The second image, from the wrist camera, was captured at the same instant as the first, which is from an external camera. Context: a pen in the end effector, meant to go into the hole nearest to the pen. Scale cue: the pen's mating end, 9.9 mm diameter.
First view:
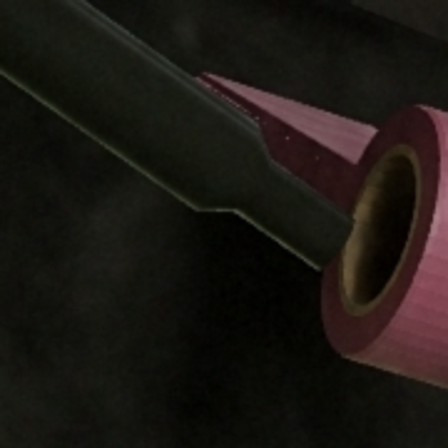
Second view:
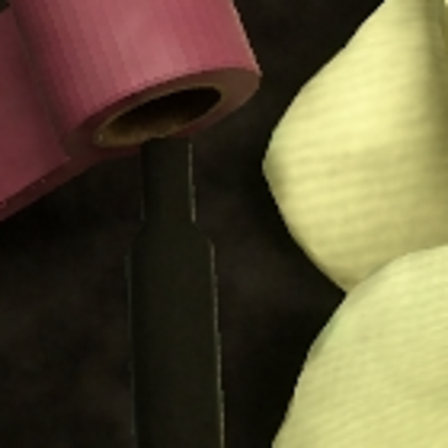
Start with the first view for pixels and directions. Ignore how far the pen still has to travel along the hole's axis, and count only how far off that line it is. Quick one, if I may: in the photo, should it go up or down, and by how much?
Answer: Up, 2 mm
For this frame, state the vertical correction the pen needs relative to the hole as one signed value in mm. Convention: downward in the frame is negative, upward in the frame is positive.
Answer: +2 mm
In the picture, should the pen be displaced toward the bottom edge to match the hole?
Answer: No
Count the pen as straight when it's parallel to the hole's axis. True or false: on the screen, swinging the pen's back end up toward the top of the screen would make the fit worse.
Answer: True
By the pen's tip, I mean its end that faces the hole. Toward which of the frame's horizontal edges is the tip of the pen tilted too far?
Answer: Toward the bottom edge
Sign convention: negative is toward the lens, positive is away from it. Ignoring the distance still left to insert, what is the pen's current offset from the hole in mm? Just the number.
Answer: 3
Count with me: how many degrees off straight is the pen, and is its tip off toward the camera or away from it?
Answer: 6 degrees, toward the camera.
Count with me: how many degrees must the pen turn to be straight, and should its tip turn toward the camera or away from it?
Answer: 6 degrees, away from the camera.
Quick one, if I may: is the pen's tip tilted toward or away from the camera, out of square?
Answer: Toward
